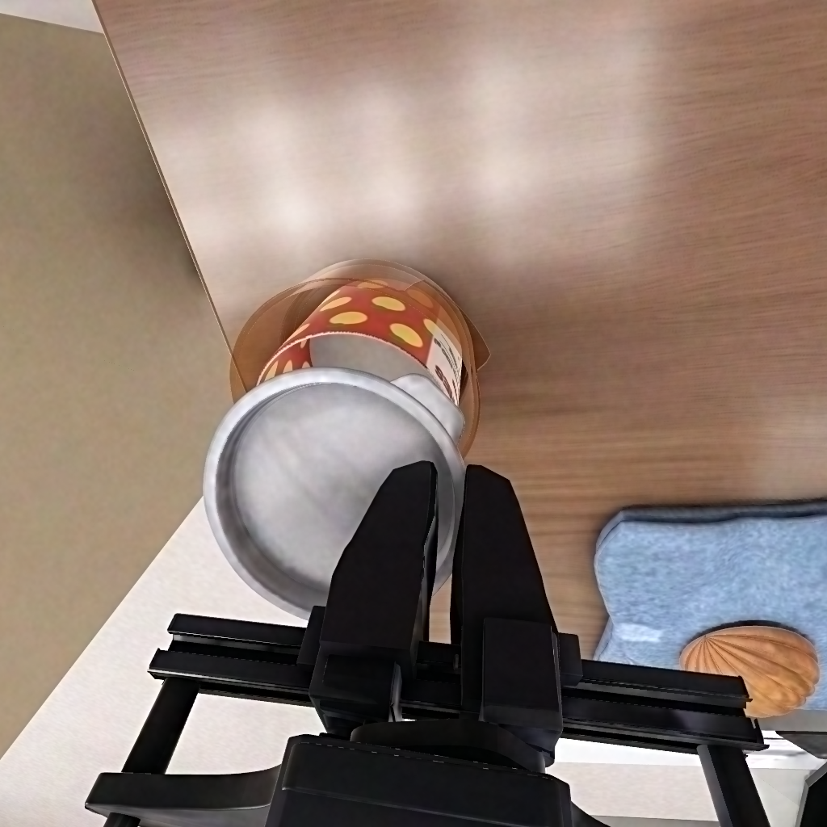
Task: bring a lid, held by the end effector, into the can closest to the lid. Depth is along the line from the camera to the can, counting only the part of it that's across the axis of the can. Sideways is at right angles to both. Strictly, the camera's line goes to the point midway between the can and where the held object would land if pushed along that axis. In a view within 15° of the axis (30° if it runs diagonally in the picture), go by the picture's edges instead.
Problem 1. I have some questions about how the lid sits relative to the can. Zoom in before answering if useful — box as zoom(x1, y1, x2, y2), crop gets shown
zoom(150, 250, 530, 630)
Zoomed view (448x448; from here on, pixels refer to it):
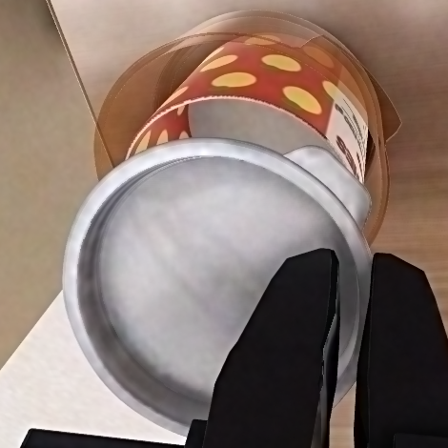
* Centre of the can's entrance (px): (238, 210)
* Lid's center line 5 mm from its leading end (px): (220, 294)
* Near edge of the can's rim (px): (278, 109)
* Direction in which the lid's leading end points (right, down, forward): [0.12, -0.22, 0.97]
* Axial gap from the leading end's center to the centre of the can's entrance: 24.3 mm
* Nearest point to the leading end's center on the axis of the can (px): (212, 270)
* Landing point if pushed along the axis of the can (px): (250, 224)
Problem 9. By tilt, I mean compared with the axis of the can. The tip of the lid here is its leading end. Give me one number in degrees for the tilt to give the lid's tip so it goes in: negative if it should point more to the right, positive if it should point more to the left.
+7°
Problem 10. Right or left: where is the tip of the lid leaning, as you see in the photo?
right
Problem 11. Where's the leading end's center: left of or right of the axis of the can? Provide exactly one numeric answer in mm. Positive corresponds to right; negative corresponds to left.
4.3
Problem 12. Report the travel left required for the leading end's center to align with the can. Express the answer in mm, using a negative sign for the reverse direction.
4.3
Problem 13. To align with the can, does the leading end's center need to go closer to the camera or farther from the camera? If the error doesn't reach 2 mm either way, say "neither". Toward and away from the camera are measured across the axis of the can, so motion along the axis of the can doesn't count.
Closer
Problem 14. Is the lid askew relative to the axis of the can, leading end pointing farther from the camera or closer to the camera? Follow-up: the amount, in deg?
Farther, 17 degrees
